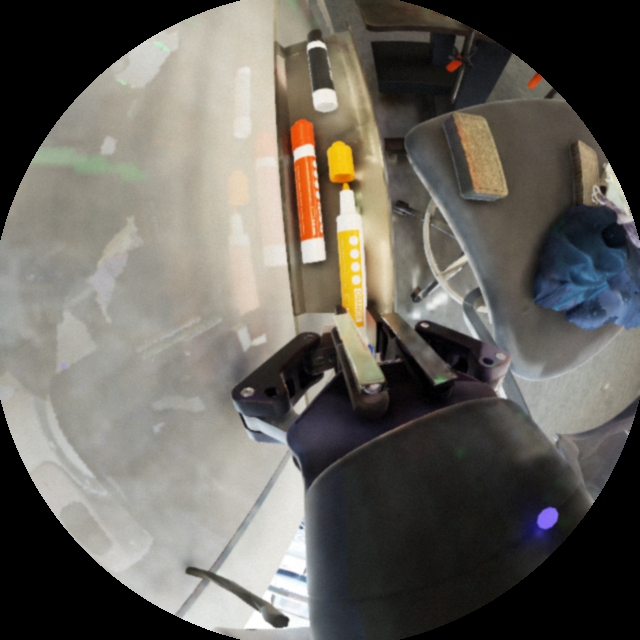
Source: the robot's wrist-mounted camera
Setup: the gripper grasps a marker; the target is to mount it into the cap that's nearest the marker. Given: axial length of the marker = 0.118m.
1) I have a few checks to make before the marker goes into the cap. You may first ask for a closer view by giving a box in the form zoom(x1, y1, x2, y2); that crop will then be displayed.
zoom(280, 130, 380, 230)
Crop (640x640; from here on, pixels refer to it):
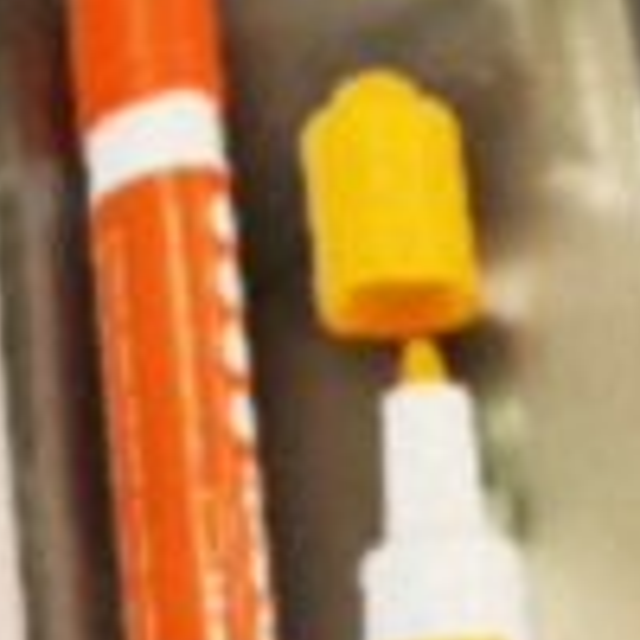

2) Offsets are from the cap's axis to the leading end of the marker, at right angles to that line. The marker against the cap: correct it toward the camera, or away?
away

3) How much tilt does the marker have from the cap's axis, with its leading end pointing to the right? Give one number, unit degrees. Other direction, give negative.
0
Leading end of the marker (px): (419, 342)
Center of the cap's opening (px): (400, 310)
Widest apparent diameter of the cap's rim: 124 px
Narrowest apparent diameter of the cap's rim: 49 px
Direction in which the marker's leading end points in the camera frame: [-0.09, -0.97, -0.21]
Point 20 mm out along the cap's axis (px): (418, 470)

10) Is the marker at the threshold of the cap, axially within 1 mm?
No
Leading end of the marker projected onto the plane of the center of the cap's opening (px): (414, 297)
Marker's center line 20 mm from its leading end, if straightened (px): (439, 509)
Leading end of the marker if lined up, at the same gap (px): (405, 354)
